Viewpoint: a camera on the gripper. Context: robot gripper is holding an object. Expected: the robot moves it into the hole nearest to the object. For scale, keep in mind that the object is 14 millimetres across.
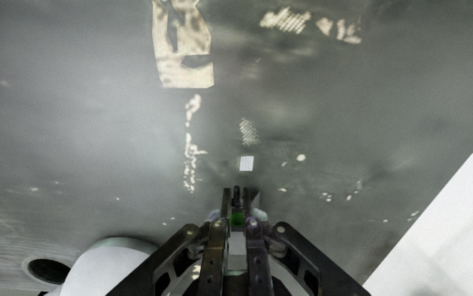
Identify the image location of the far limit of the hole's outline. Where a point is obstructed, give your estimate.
(238, 213)
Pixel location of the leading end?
(236, 205)
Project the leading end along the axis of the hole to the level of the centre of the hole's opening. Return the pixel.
(236, 217)
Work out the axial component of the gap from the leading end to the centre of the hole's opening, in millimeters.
15.4 mm
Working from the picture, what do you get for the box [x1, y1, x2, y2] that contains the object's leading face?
[230, 201, 242, 209]
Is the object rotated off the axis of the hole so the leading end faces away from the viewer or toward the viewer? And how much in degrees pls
toward, 4.1°
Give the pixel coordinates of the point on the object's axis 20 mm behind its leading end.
(236, 188)
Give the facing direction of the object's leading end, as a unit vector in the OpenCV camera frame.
[-0.02, 0.93, 0.37]
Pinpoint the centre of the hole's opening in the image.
(238, 219)
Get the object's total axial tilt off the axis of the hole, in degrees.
4.3°
